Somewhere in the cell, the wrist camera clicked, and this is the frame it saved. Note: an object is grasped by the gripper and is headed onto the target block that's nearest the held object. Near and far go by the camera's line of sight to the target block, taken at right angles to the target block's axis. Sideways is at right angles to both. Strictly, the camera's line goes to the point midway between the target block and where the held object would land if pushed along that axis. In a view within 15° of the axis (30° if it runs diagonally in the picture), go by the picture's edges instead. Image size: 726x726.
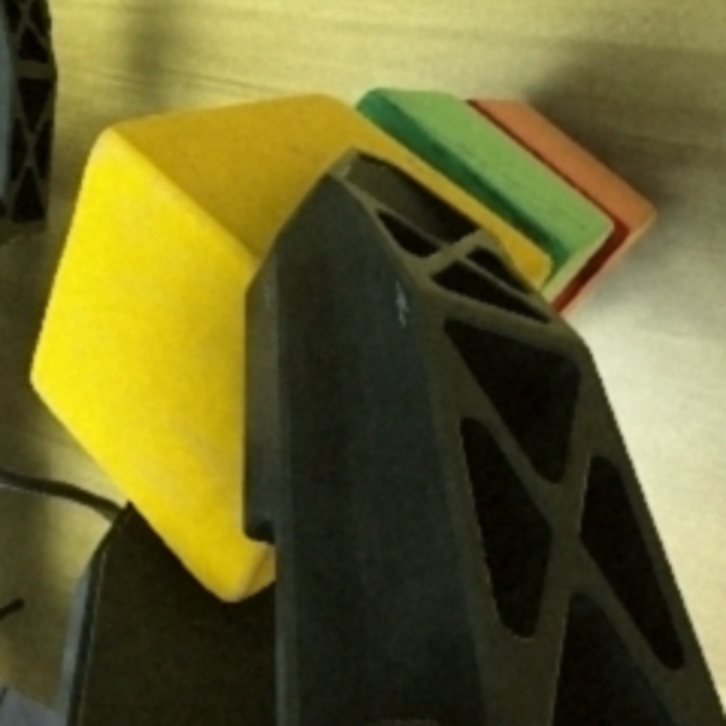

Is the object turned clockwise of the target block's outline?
No.
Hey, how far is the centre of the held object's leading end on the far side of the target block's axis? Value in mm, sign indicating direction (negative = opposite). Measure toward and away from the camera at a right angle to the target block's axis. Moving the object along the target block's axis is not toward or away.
-4
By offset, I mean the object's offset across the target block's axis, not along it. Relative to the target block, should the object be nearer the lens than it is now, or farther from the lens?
Farther
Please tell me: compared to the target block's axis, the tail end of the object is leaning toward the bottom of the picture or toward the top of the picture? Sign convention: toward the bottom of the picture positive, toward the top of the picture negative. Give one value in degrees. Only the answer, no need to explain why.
0
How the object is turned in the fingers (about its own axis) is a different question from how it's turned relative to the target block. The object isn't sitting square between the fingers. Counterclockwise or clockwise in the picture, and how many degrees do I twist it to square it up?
Clockwise, 7°
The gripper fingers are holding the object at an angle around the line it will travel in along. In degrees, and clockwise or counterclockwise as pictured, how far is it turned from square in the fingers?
7 degrees, counterclockwise
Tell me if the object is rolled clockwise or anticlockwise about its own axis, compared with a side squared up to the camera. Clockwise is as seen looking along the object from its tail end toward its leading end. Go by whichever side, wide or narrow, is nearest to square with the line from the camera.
anticlockwise
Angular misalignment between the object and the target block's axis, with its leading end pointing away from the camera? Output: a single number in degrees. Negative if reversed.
-14
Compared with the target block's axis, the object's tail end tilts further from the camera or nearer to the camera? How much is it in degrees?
further, 14°
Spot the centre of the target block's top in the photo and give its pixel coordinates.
[388, 266]
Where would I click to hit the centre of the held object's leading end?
[377, 284]
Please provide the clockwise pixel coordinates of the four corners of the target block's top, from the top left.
[365, 82], [573, 253], [409, 444], [233, 277]
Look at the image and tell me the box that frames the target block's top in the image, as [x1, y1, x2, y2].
[233, 82, 573, 444]
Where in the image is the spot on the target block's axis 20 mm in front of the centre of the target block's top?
[331, 288]
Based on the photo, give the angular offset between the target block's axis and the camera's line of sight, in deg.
24°
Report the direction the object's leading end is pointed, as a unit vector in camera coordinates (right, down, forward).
[0.63, -0.22, 0.74]
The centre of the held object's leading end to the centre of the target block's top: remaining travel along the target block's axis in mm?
14 mm
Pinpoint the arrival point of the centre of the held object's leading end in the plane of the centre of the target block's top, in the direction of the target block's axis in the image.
[413, 269]
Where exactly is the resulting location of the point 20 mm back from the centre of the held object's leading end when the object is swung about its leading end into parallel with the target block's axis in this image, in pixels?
[312, 311]
